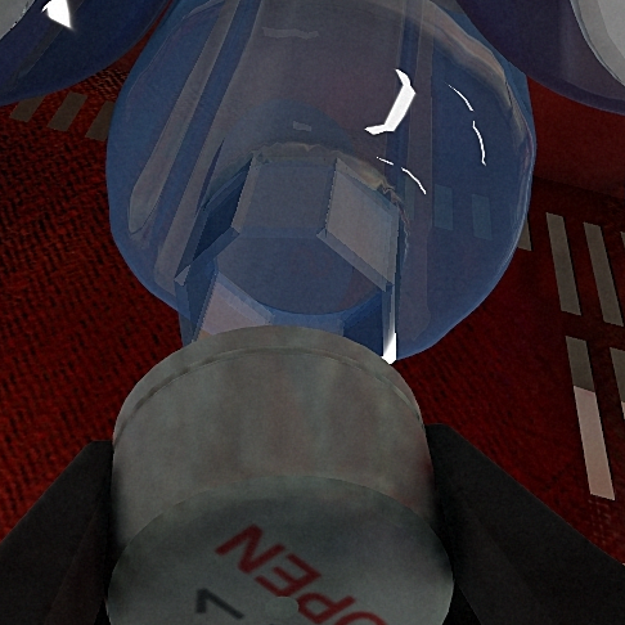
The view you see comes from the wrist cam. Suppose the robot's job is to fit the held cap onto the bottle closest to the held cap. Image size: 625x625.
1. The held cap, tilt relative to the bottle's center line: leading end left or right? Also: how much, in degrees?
left, 12°
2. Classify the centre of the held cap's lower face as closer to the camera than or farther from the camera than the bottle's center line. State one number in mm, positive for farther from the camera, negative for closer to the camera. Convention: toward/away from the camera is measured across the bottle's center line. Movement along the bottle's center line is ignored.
4.7
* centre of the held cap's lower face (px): [268, 445]
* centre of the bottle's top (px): [284, 319]
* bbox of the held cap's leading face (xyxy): [113, 322, 422, 551]
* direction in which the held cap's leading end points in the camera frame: [-0.05, -0.48, 0.88]
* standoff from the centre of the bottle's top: 14.9 mm
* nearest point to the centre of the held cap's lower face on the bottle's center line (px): [266, 409]
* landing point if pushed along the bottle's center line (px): [286, 352]
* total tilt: 12°
